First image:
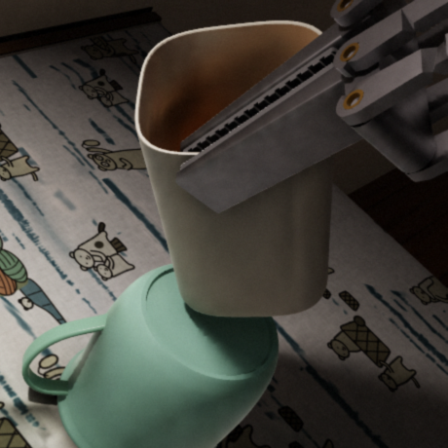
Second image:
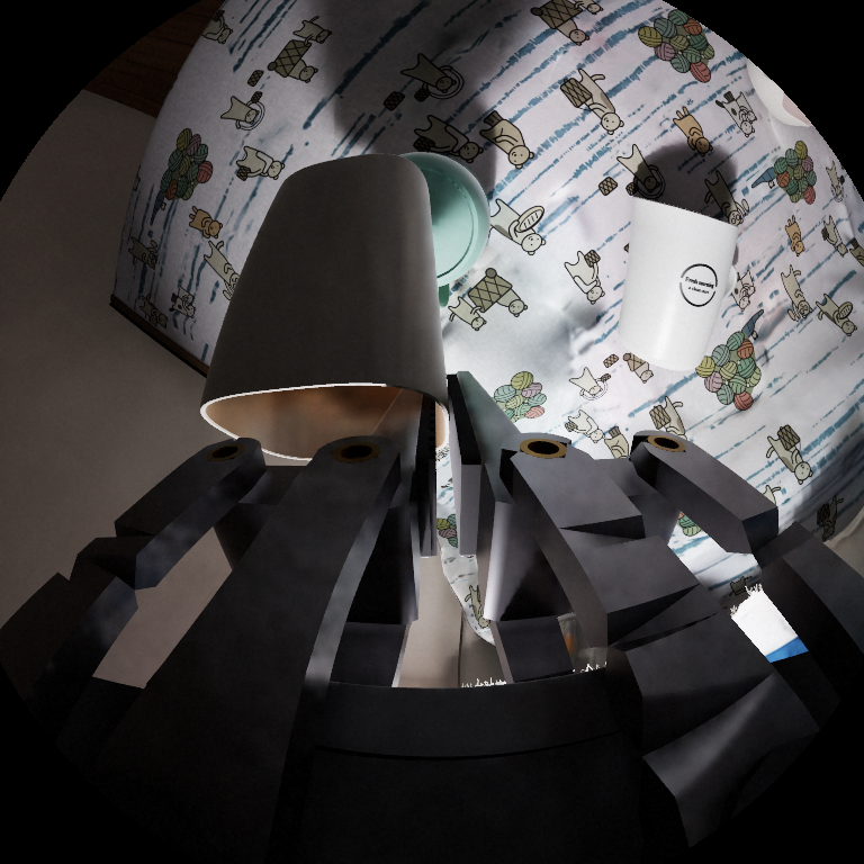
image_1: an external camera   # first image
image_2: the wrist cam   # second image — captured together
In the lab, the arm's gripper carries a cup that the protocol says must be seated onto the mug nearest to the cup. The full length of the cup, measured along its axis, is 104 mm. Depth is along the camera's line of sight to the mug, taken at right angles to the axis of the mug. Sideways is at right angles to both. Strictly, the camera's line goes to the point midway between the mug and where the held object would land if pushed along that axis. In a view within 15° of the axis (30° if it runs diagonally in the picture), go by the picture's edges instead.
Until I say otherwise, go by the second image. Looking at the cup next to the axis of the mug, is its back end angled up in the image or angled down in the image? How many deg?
Down, 31 degrees
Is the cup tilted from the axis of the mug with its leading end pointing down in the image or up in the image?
Up
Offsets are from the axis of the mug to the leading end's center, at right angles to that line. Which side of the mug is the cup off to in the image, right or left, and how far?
Left, 22.9 mm
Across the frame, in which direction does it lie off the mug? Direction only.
left
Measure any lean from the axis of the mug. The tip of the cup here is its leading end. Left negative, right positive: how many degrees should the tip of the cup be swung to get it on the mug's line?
7°
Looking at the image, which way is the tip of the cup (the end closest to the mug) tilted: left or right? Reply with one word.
left
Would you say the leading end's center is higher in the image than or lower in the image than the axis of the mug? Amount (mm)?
Higher, 8.7 mm
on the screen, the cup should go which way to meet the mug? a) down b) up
a
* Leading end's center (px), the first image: (251, 258)
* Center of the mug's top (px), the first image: (210, 318)
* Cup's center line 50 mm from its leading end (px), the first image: (243, 185)
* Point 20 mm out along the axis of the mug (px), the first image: (230, 292)
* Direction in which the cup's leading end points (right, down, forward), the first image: [0.23, 0.63, 0.74]
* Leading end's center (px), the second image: (357, 215)
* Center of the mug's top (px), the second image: (414, 225)
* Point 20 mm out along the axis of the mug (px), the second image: (408, 230)
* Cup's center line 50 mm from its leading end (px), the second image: (345, 294)
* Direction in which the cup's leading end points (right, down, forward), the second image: [-0.04, -0.96, 0.29]
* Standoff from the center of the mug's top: 22.1 mm
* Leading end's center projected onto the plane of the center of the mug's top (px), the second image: (370, 211)
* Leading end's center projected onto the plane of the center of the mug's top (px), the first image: (229, 287)
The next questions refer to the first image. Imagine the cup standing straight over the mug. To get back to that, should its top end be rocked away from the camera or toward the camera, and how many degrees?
Away from the camera, 21 degrees.
